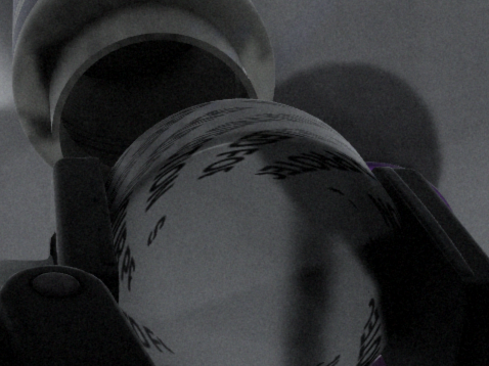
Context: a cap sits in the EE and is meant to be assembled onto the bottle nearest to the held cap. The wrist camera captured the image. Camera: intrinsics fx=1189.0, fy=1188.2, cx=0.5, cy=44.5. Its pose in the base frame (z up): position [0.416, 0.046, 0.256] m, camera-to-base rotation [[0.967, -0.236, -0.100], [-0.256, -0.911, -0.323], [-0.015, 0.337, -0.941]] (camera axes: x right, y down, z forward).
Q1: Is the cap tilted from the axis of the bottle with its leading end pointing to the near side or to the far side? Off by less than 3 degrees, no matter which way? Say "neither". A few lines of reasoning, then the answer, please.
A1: Leading end at x=233, y=228
10 mm back along its center line: x=245, y=260
If it were straight, that would be at x=245, y=265
The difference has a component of 4.9 px to the near side
At about 6.65 px/mm, that's 4.9 / 6.65 = 0.7 mm
Its back end leans asin(0.7 / 10) = 4° that way, so its leading end points to the far side
=> Far side

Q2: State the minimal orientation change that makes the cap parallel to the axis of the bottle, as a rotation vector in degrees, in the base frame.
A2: [4, -1, 0]

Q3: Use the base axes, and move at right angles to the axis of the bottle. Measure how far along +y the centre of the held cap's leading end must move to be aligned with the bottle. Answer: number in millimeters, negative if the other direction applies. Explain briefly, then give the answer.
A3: Move right ≈ -6.5 mm, along [1.00, 0.06, 0.00]
Move to the far side ≈ -5.4 mm, along [0.06, -1.00, 0.00]
y: -6.5 × 0.06 + -5.4 × -1.0 = 5.0 mm
=> 5.0

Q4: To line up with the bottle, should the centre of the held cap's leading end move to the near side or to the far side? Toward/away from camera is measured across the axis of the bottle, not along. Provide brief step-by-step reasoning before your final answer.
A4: Leading end at x=233, y=228, bottle at x=156, y=131
Gap along the axis ≈ 26.3 mm
Pushed straight on, it lands at x=205, y=149
Its miss has a component of 30.8 px to the far side
Scale that way ≈ 5.69 px/mm
Offset = 30.8 / 5.69 = 5.4 mm
=> Near side

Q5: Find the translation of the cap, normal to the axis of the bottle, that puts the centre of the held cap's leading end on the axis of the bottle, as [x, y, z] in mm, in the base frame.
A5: [-6.9, 5.0, 0.0]

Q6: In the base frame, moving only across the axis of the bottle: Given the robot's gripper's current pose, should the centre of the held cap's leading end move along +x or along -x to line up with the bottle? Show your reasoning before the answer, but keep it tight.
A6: Move right ≈ -6.5 mm, along [1.00, 0.06, 0.00]
Move to the far side ≈ -5.4 mm, along [0.06, -1.00, 0.00]
x: -6.5 × 1.0 + -5.4 × 0.06 = -6.8 mm
=> -x
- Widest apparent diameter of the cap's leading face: 283 px
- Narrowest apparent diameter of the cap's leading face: 256 px
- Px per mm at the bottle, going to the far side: 5.7
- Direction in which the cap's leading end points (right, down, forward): [0.02, -0.27, 0.96]
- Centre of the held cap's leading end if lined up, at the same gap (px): x=177, y=208
